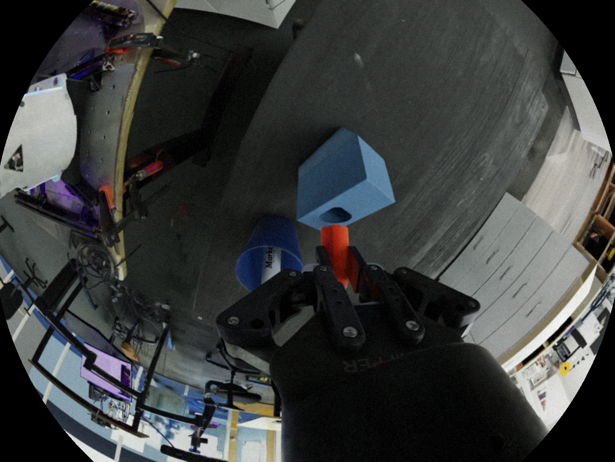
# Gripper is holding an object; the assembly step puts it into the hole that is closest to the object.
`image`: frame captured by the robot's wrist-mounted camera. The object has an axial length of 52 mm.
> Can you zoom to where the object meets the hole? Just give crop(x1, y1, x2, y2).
crop(300, 190, 400, 290)
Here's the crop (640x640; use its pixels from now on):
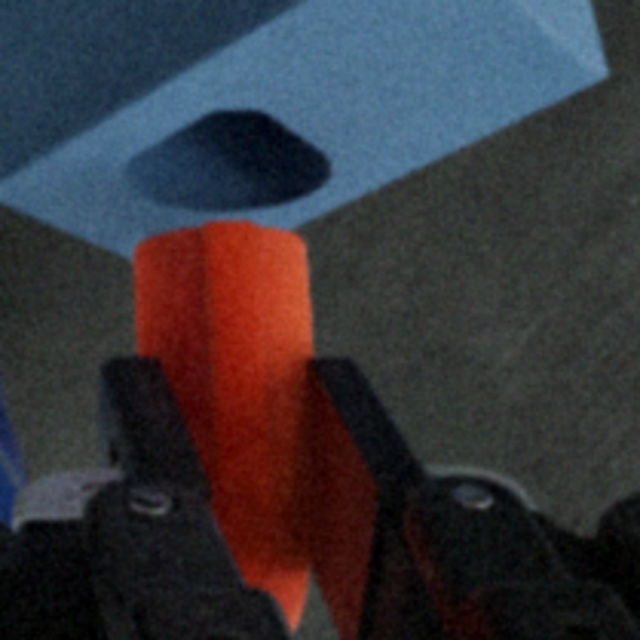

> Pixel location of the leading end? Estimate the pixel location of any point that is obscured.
[219, 245]

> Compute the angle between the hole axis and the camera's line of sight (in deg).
58.6°

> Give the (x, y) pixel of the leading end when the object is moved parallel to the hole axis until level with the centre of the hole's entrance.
[216, 185]

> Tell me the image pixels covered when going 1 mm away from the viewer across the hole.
4.0

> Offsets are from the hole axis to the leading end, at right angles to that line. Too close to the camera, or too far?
Too far.

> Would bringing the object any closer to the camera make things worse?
No

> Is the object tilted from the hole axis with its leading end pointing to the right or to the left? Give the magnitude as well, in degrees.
left, 0.2°

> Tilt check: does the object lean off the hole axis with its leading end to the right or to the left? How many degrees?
left, 0.2°

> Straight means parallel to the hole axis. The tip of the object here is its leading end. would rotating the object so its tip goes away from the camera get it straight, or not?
yes

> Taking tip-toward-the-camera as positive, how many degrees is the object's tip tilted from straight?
6.9 degrees

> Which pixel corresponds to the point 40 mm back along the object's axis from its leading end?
[234, 551]

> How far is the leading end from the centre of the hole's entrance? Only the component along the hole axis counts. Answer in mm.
9.0 mm

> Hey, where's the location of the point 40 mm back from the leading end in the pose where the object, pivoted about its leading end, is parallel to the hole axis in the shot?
[232, 542]
